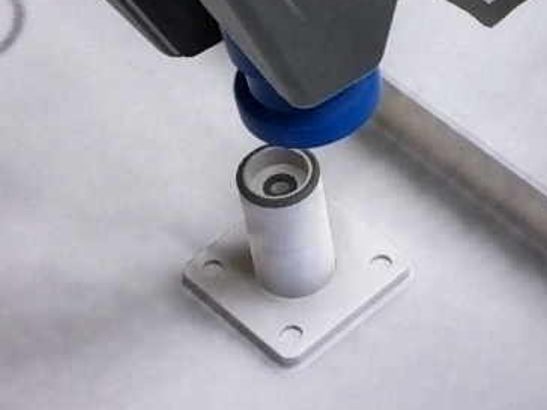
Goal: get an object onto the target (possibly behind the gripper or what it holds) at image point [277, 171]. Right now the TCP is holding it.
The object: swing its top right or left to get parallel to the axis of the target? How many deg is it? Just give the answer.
Right, 3 deg
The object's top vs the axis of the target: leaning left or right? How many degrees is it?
Left, 3 deg
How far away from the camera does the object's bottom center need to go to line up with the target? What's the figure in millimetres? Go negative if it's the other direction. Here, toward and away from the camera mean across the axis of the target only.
+1.8
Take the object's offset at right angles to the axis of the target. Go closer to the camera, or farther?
Farther.
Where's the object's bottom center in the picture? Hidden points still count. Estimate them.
[310, 97]
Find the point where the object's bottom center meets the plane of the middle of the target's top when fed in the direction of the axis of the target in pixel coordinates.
[324, 177]
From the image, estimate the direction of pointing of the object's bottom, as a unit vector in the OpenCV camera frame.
[0.19, 0.67, 0.72]
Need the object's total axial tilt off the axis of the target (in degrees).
4 deg
